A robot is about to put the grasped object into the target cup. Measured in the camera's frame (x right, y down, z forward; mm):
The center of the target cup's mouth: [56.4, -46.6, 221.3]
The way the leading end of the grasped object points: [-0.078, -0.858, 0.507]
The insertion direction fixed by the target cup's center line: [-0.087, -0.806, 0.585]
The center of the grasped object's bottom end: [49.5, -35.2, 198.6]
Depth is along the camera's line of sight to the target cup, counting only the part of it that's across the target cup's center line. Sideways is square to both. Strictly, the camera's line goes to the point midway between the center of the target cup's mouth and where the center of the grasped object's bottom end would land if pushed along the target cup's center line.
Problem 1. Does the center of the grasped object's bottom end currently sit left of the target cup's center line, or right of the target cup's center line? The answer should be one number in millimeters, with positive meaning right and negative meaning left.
-3
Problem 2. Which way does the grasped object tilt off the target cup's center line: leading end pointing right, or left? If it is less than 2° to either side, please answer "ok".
Right
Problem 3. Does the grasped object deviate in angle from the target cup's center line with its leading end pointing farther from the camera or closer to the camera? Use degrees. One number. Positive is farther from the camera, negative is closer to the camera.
-5
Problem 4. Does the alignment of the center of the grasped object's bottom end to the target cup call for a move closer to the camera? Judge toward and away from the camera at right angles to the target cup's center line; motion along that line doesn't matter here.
No
